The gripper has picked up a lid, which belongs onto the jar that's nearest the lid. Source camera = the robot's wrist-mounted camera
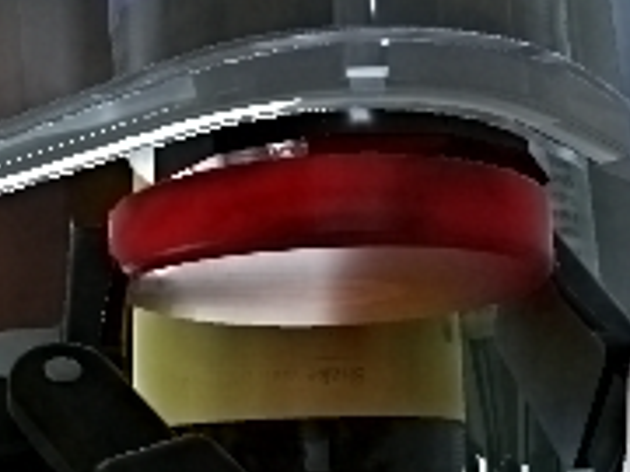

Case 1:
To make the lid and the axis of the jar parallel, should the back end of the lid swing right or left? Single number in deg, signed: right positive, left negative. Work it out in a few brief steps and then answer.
Leading end at [329, 218]
10 mm back along its center line: [332, 286]
If it were straight, that would be at [333, 286]
The difference has a component of 1.4 px left
At about 6.97 px/mm, that's 1.4 / 6.97 = 0.2 mm
Its back end leans asin(0.2 / 10) = 1° that way, so its leading end points right
Answer: 1
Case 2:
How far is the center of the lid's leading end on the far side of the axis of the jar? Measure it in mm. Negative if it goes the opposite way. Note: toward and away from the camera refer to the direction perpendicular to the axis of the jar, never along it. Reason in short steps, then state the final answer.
Leading end at [329, 218], jar at [350, 200]
Gap along the axis ≈ 1.7 mm
Pushed straight on, it lands at [329, 207]
Its miss has a component of 5.6 px to the far side
Scale that way ≈ 1.78 px/mm
Offset = 5.6 / 1.78 = 3.1 mm
Answer: 3.1
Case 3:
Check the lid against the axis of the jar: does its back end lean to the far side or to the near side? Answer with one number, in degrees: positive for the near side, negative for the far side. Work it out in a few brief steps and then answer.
If it were straight, the lid would be seen about 76° from end-on
It's seen about 76° from end-on
Its back end leans 76 - 76 = 0°
Answer: 0
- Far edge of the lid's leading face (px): [334, 263]
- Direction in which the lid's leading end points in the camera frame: [0.02, -0.95, 0.30]
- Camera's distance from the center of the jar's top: 15.8 cm
